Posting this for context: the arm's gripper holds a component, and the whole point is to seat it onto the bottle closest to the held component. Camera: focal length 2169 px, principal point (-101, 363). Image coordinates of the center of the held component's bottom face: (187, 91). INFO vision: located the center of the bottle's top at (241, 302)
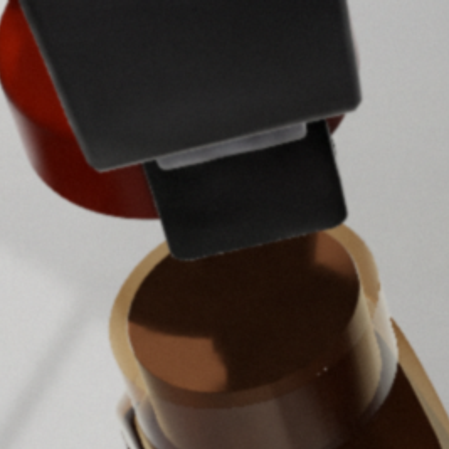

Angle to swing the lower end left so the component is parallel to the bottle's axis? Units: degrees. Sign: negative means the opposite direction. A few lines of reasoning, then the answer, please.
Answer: Lower end at (187, 91)
10 mm back along its center line: (169, 35)
If it were straight, that would be at (168, 31)
The difference has a component of 0.4 px right
At about 8.06 px/mm, that's 0.4 / 8.06 = 0.0 mm
Its upper end leans asin(0.0 / 10) = 0° that way
Final answer: 0
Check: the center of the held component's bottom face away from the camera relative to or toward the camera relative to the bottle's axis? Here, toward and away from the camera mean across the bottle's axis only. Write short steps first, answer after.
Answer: Lower end at (187, 91), bottle at (241, 302)
Gap along the axis ≈ 35.9 mm
Pushed straight on, it lands at (247, 283)
Its miss has a component of 15.9 px away from the camera
Scale that way ≈ 4.95 px/mm
Offset = 15.9 / 4.95 = 3.2 mm
Final answer: Away
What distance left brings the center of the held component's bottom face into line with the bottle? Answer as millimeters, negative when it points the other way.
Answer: +1.6
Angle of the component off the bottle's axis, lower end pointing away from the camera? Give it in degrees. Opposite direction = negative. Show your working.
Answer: If it were straight, the component would be seen about 52° from end-on
It's seen about 47° from end-on
Its upper end leans 52 - 47 = 5° toward the camera, so its lower end points away from the camera
Final answer: +5
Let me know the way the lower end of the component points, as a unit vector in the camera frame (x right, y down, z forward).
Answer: [0.31, 0.61, 0.73]
